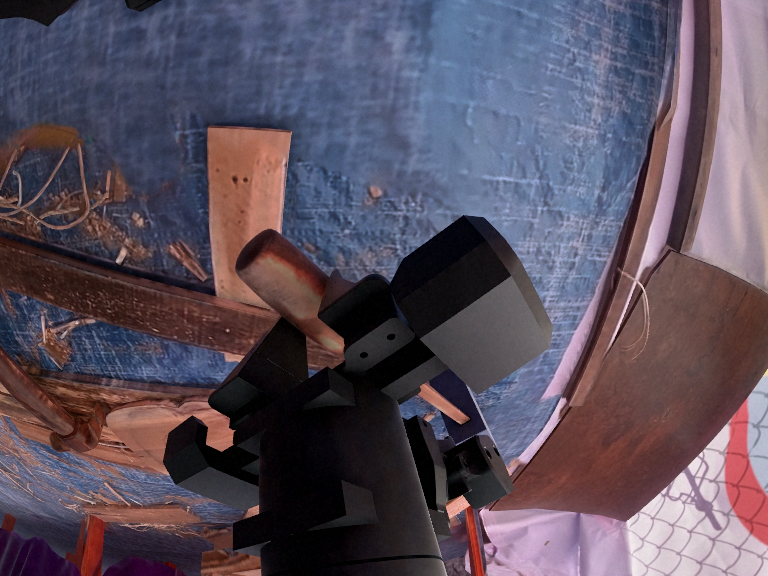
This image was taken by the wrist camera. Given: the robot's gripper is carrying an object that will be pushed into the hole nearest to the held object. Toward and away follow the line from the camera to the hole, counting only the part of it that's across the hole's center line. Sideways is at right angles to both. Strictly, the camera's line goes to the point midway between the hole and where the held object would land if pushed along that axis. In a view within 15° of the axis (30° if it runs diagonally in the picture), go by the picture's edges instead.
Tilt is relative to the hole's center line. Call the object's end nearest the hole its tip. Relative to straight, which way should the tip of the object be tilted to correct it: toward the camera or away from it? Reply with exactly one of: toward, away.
toward

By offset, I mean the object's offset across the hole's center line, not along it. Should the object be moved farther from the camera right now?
Yes

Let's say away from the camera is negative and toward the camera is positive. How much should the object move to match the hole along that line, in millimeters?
-2 mm

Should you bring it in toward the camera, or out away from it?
Out away from it

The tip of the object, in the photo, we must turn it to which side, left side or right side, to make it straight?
left

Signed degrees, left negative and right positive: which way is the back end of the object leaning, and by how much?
-9°
